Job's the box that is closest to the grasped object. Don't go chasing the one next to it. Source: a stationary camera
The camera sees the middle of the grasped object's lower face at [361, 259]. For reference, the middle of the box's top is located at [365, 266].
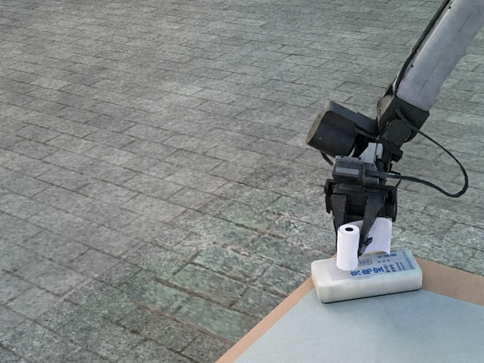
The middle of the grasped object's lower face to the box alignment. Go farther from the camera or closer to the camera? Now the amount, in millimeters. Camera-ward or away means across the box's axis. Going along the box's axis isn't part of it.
Unclear from this view: probably between 1.0 mm farther and 11.0 mm farther. A closer look or another angle would help.
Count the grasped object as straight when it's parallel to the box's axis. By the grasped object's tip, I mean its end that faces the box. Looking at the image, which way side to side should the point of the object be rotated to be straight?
Right
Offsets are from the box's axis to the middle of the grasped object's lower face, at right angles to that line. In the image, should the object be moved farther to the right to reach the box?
Yes
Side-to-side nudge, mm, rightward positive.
5.3 mm
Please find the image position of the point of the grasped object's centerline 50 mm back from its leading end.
[363, 227]
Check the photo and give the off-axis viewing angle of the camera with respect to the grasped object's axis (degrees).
58°
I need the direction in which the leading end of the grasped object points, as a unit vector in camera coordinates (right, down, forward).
[0.03, 0.90, 0.44]
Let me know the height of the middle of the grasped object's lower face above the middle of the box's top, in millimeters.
13.7 mm
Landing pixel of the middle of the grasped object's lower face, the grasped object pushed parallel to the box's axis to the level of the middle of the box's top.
[361, 267]
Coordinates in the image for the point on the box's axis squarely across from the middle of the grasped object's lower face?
[365, 258]
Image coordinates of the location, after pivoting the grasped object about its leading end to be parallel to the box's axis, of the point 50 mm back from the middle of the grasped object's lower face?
[361, 228]
